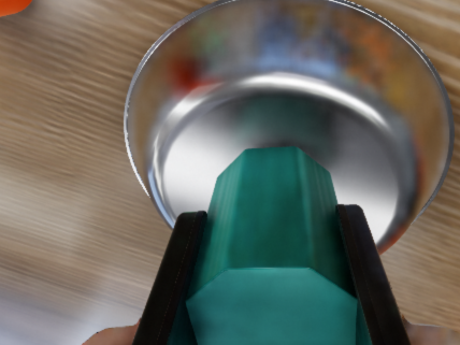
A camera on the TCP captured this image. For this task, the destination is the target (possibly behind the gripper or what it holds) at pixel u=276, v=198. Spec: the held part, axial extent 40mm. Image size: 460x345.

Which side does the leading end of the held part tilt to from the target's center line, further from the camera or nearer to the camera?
further

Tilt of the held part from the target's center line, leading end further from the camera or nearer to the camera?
further

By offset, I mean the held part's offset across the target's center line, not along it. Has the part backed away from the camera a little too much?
No

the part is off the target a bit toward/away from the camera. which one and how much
toward, 5.0 mm

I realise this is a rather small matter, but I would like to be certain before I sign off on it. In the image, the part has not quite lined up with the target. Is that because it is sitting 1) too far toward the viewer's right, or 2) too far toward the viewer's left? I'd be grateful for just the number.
2

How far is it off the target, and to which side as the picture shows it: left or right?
1.0 mm to the left

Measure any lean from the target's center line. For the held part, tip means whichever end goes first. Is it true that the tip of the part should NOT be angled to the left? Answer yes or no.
yes

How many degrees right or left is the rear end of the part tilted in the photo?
2.9° right.

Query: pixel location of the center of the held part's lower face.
(274,193)

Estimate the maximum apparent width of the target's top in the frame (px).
262 px

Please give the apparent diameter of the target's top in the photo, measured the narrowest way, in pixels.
201 px

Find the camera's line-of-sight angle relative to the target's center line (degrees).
44.4 degrees

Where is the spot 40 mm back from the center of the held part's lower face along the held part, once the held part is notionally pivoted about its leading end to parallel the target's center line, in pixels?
(263,329)

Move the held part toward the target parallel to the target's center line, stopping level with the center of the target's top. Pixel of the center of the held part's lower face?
(274,187)
